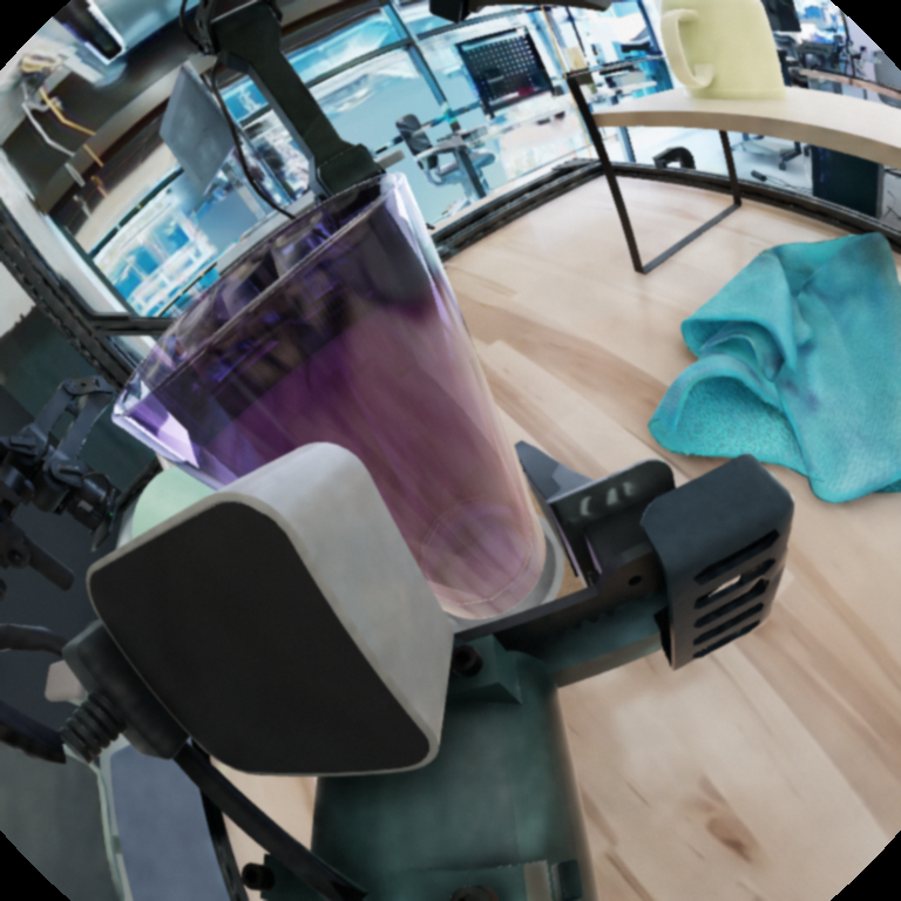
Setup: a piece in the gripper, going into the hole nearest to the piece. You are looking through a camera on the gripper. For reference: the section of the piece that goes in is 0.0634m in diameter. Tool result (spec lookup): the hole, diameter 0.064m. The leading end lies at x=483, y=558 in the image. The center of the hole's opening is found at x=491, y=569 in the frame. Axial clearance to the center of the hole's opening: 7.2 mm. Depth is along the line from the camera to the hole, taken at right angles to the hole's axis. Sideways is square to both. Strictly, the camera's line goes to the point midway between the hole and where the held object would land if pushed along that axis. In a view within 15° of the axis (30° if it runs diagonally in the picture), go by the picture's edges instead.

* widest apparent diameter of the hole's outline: 130 px
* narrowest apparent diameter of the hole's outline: 111 px
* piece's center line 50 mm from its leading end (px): x=437, y=507
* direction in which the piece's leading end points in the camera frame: [0.42, 0.59, 0.68]
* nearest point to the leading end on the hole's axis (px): x=486, y=563
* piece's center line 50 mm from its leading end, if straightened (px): x=437, y=507
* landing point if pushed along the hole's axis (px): x=488, y=563

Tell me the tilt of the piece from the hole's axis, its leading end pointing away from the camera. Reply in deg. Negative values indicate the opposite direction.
0

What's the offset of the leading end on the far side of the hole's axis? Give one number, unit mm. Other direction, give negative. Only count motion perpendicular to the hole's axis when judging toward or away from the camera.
3.3

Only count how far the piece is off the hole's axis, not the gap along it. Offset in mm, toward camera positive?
-3.3 mm
